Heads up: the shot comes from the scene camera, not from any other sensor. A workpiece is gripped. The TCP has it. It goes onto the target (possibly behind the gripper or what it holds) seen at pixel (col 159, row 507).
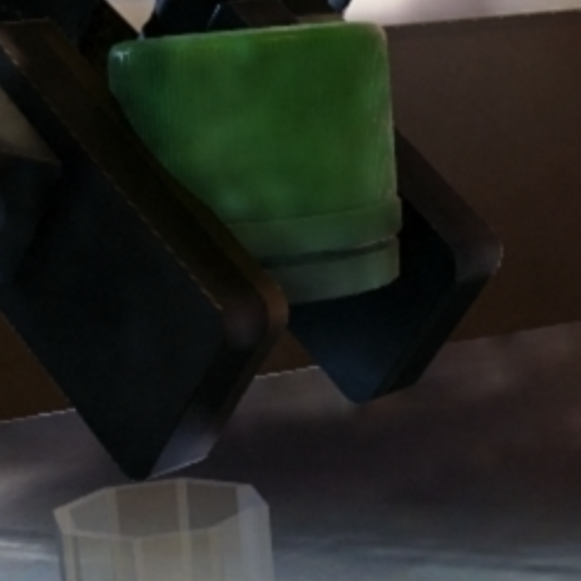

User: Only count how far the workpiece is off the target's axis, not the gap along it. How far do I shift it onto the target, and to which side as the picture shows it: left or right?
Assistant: 11.6 mm to the left
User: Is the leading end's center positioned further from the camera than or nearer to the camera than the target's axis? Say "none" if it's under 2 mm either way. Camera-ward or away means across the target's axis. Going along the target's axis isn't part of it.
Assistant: further
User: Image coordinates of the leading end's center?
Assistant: (265, 284)
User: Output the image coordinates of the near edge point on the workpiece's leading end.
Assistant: (273, 307)
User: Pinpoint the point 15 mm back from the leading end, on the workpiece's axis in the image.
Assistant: (252, 120)
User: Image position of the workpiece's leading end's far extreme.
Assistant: (259, 264)
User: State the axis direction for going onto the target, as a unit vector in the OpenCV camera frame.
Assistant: [0.07, 0.96, 0.25]
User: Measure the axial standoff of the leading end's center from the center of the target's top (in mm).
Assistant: 19.7 mm
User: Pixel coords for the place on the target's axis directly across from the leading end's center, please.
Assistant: (140, 300)
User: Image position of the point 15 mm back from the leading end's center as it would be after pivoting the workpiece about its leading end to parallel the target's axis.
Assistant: (253, 120)
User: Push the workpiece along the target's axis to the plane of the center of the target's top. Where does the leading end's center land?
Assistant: (280, 487)
